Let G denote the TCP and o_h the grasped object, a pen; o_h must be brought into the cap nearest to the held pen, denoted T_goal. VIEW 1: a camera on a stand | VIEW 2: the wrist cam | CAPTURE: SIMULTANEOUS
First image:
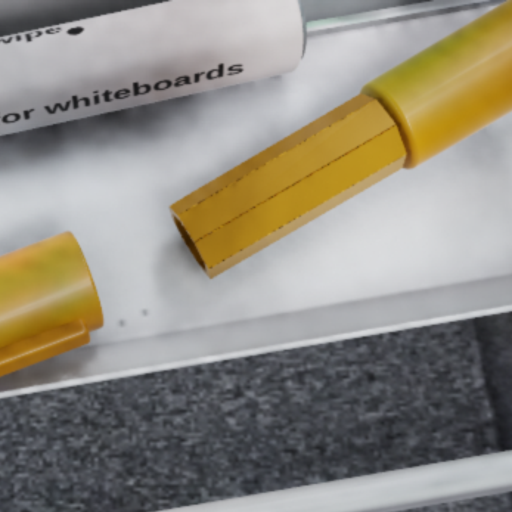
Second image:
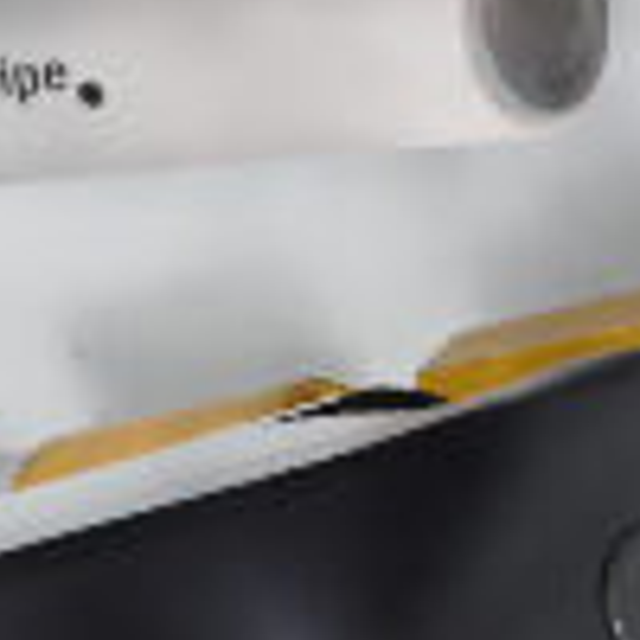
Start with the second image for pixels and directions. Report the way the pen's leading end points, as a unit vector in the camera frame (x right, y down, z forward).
[-0.56, 0.06, 0.82]

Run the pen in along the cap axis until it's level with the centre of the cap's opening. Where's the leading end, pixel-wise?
(340, 437)

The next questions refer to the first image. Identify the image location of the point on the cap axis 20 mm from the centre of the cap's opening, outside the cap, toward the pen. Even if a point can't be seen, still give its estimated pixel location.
(203, 237)

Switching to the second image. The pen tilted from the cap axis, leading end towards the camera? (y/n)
No

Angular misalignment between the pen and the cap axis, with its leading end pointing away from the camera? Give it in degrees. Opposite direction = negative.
+13

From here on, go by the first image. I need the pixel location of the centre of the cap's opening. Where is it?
(86, 278)

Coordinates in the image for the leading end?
(189, 242)

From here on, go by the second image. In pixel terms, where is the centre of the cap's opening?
(327, 471)

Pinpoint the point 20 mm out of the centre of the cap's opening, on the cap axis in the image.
(484, 446)

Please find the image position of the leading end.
(483, 413)

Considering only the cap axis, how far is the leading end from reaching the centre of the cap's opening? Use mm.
18.3 mm

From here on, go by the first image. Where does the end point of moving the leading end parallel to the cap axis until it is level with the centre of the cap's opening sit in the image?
(84, 280)

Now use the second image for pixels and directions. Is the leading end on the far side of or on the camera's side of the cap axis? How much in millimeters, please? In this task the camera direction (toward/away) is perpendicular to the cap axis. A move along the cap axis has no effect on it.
2.0 mm to the far side

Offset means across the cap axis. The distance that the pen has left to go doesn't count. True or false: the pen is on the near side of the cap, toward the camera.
False

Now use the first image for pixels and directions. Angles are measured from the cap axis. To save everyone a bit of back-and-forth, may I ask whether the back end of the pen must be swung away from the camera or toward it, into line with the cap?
Away
